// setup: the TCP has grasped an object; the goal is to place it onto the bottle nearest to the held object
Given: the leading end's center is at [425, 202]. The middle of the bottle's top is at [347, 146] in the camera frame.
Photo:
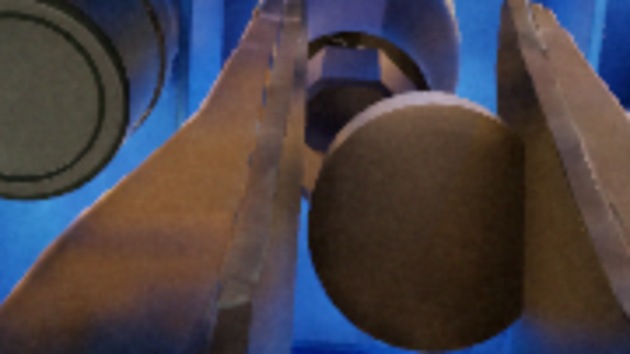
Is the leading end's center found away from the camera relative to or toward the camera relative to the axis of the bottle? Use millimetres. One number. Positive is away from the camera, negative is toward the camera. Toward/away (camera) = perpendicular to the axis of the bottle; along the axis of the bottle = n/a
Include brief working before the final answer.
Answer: Leading end at [425, 202], bottle at [347, 146]
Gap along the axis ≈ 23.7 mm
Pushed straight on, it lands at [419, 137]
Its miss has a component of 8.3 px toward the camera
Scale that way ≈ 6.8 px/mm
Offset = 8.3 / 6.8 = 1.2 mm
Answer: -1.2
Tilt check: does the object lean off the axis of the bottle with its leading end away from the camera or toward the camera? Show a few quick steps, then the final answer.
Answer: Leading end at [425, 202]
10 mm back along its center line: [429, 216]
If it were straight, that would be at [429, 236]
The difference has a component of 18.9 px toward the camera
At about 8.16 px/mm, that's 18.9 / 8.16 = 2.3 mm
Its rear end leans asin(2.3 / 10) = 13° that way, so its leading end points away from the camera
Answer: Away
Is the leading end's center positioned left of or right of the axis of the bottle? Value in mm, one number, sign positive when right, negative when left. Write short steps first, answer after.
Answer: Leading end at [425, 202], bottle at [347, 146]
Gap along the axis ≈ 23.7 mm
Pushed straight on, it lands at [419, 137]
Its miss has a component of 71.8 px right
Scale that way ≈ 7.2 px/mm
Offset = 71.8 / 7.2 = 10.0 mm
Answer: 10.0
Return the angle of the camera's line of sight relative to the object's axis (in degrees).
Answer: 9 degrees
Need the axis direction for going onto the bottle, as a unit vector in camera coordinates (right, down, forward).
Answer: [0.00, -0.30, 0.95]
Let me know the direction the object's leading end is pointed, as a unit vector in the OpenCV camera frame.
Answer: [0.00, -0.07, 1.00]
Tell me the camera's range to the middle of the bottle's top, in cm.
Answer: 17.7 cm
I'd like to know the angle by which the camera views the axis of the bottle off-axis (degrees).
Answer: 20 degrees
